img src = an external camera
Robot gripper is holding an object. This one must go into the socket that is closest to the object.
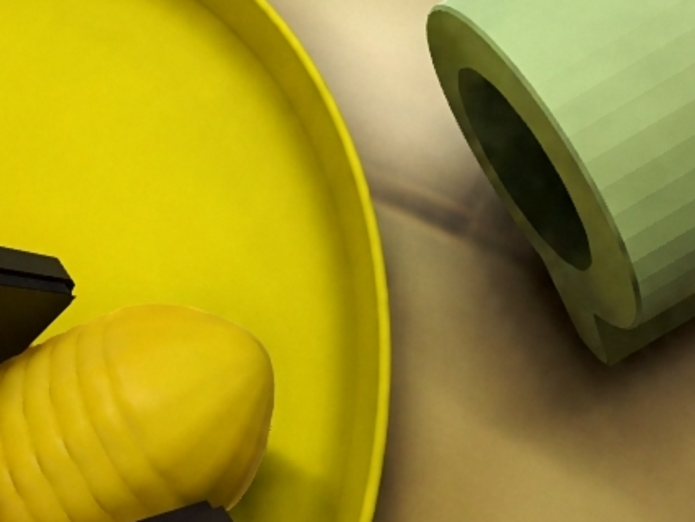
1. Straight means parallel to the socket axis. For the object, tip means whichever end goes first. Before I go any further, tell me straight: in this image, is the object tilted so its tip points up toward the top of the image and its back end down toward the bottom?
Yes
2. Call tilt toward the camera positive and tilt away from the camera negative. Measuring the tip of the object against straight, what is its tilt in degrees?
+4°
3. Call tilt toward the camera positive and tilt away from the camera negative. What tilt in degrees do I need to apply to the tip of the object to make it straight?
-4°
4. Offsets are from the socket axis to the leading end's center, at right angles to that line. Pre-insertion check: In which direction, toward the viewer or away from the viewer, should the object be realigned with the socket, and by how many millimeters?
Away from the viewer, 7.2 mm
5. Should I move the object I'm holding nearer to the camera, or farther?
I should move it farther.
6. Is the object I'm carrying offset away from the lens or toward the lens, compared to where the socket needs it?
It's offset toward the lens.
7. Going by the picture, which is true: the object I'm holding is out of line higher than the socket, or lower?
lower
